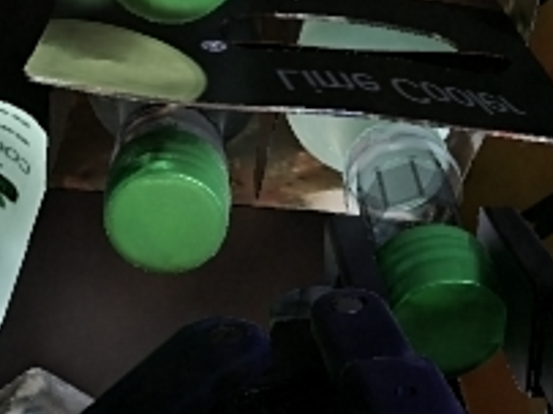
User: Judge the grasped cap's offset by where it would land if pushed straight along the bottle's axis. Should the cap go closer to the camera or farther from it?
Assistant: Closer
